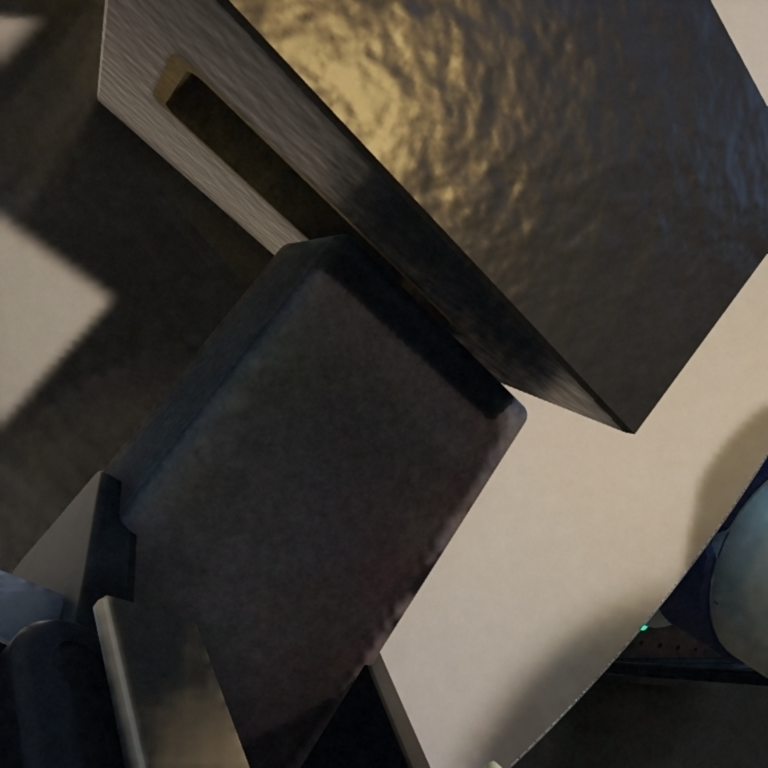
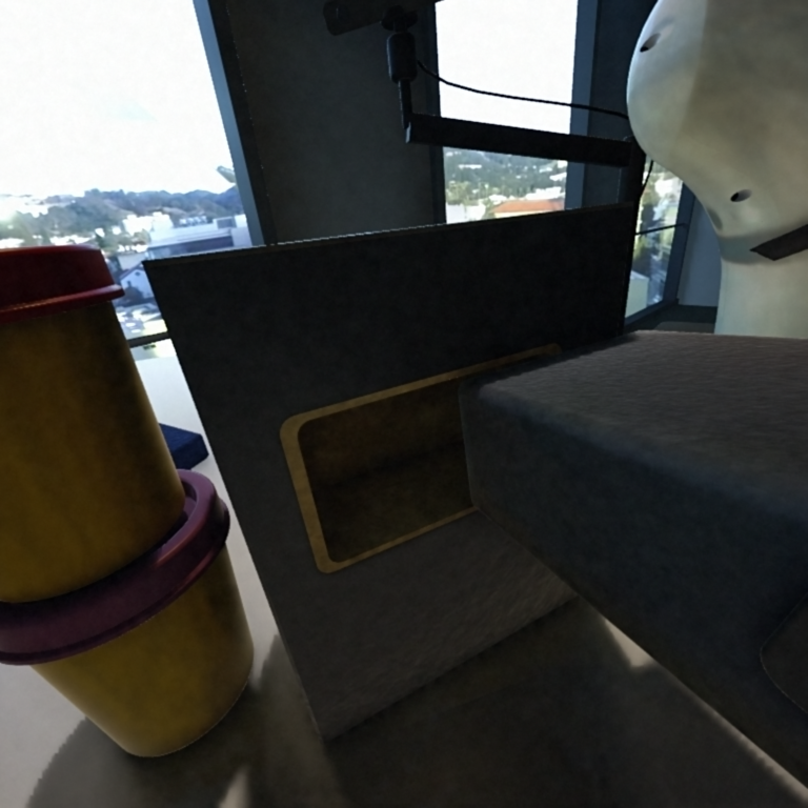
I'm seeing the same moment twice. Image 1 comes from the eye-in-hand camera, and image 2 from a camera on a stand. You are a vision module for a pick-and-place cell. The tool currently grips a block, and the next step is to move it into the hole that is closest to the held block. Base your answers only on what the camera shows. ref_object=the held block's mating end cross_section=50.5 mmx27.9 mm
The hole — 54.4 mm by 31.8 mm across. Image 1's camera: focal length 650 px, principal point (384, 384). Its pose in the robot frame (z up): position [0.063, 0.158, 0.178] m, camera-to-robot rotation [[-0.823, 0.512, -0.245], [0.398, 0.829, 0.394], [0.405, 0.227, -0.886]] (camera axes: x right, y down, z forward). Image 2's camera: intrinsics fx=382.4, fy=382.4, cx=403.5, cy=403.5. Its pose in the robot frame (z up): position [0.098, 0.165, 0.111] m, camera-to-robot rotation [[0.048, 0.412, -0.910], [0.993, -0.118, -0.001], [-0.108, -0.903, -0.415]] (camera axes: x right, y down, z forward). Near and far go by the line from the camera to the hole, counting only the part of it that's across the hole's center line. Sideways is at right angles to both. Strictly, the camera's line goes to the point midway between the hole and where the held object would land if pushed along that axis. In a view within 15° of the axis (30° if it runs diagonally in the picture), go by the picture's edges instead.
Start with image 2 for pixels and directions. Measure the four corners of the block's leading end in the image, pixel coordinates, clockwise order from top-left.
(452, 380), (637, 329), (634, 436), (467, 505)
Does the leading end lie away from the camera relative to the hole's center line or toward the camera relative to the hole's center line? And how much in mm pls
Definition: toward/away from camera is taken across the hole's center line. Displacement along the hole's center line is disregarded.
Away, 18.7 mm
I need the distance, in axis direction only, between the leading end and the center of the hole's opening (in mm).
2.1 mm
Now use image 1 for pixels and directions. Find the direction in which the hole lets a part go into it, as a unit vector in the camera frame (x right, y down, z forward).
[0.61, -0.79, 0.08]
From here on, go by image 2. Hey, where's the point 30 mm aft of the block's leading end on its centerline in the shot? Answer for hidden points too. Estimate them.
(706, 462)
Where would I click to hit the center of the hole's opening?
(445, 454)
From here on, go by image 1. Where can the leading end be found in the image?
(411, 324)
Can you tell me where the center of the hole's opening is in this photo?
(307, 214)
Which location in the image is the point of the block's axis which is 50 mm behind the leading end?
(248, 554)
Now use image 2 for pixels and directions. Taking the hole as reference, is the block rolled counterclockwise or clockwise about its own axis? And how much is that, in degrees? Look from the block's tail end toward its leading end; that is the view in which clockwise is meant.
Clockwise, 0.1°
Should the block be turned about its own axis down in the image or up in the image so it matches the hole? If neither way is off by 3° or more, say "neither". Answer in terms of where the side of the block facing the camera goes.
neither
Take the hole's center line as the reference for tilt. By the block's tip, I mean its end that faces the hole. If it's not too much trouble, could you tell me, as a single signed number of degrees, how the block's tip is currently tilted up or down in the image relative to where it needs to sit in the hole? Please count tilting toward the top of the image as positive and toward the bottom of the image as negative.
-4.8°
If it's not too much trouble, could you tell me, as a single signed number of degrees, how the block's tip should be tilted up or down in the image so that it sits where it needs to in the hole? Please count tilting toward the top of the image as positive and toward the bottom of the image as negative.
+4.8°
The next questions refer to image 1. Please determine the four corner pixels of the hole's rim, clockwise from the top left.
(189, 67), (455, 327), (379, 304), (163, 105)
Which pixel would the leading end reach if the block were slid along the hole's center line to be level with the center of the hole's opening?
(417, 316)
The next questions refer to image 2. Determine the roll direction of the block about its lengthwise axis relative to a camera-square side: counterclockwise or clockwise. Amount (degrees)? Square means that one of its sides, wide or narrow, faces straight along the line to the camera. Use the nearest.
Counterclockwise, 29.6°
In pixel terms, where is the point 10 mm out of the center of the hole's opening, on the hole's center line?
(474, 479)
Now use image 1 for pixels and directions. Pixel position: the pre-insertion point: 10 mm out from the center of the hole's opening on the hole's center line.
(270, 259)
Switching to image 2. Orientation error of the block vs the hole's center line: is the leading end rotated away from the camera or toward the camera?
Away
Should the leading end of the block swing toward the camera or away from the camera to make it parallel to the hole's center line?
Toward
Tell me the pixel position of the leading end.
(557, 412)
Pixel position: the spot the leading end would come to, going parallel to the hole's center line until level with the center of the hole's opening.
(550, 409)
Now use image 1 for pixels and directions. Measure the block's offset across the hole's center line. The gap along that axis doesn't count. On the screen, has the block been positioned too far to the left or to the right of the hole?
It has been positioned too far to the right.
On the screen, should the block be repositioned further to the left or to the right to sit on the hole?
It should be repositioned further to the left.
